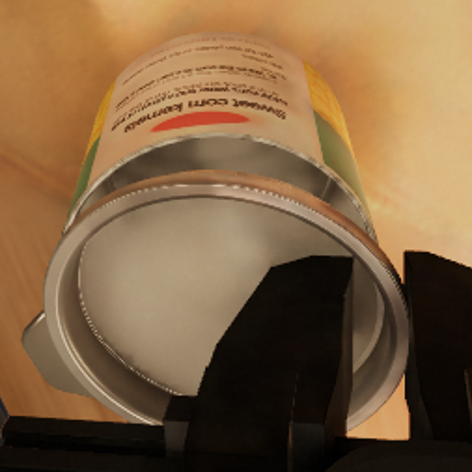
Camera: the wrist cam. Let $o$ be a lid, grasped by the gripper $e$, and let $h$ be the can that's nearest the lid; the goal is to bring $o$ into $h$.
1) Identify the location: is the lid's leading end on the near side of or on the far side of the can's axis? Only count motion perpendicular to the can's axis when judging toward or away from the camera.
Near side
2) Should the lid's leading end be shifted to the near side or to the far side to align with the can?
Far side
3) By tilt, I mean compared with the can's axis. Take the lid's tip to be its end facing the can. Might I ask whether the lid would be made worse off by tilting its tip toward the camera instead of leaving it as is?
Yes
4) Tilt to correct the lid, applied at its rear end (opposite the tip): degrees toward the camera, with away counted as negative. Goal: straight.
9°
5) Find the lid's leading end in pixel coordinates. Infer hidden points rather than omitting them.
(230, 294)
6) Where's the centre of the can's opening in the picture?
(219, 277)
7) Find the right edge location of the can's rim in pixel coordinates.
(375, 277)
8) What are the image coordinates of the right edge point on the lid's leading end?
(388, 310)
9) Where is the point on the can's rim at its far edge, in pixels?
(219, 402)
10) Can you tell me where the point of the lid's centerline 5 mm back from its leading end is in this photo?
(226, 314)
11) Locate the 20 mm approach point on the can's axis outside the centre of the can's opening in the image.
(218, 346)
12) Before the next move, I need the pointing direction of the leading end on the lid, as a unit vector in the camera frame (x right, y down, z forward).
[0.14, -0.51, 0.85]
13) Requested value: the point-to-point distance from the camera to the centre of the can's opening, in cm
18.2 cm
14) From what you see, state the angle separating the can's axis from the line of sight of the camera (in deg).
34
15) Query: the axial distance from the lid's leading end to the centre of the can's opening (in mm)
10
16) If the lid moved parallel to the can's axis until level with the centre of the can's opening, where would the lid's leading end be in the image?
(229, 263)
